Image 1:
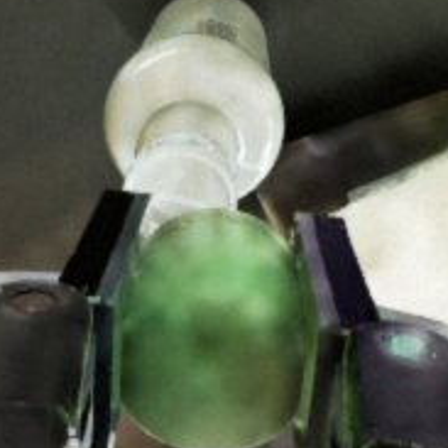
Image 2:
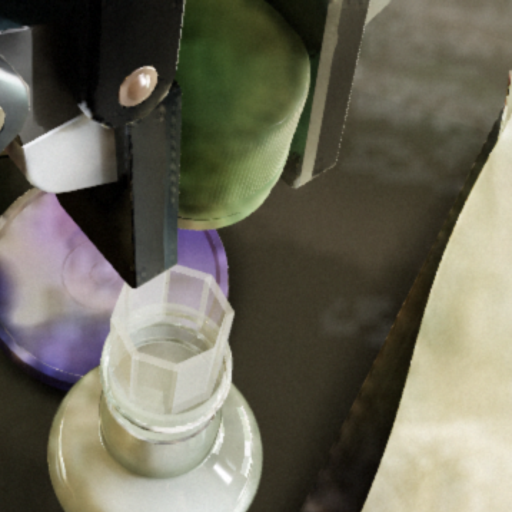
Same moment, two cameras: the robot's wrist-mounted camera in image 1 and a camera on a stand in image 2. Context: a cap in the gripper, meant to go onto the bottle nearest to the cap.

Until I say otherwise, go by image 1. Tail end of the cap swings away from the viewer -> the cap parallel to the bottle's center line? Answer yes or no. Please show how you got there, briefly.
If it were straight, the cap would be seen about 31° from end-on
It's seen about 35° from end-on
Its tail end leans 35 - 31 = 4° away from the viewer, so its leading end points toward the viewer
=> no
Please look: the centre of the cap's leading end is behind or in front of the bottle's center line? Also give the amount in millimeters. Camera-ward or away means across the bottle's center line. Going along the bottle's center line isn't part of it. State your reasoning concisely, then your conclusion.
Image 1: leading end at (216, 278), bottle at (171, 241)
Image 2: leading end at (193, 156), bottle at (172, 315)
Let g be the gap along the axis, d the offset away from image 1's camera, and s the offset to the right in image 1
s ≈ 8.3 mm
In image 1 it looks 4.2 mm out along the axis: 0.47 g + 0.88 d - 0.05 s = 4.2
In image 2 it looks 23.7 mm out along the axis: 0.46 g - 0.67 d + 0.58 s = 23.7
Solving: g = 27.4 mm, d = -9.4 mm
=> 9.4 mm in front
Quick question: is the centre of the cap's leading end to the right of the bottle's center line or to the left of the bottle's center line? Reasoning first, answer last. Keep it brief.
Leading end at (216, 278), bottle at (171, 241)
Gap along the axis ≈ 27.3 mm
Pushed straight on, it lands at (221, 202)
Its miss has a component of 44.7 px to the right
Scale that way ≈ 5.37 px/mm
Offset = 44.7 / 5.37 = 8.3 mm
=> right
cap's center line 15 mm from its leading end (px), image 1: (211, 343)
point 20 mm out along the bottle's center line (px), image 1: (160, 298)
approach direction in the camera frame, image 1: [0.08, -0.37, 0.93]
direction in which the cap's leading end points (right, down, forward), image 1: [0.09, -0.44, 0.89]
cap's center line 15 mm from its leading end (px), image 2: (207, 96)
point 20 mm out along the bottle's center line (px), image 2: (180, 254)
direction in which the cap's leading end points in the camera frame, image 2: [-0.02, 0.37, 0.93]
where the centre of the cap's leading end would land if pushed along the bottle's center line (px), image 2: (181, 251)
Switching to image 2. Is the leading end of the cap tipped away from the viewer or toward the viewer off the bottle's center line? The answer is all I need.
away
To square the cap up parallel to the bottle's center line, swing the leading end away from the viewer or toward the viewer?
toward
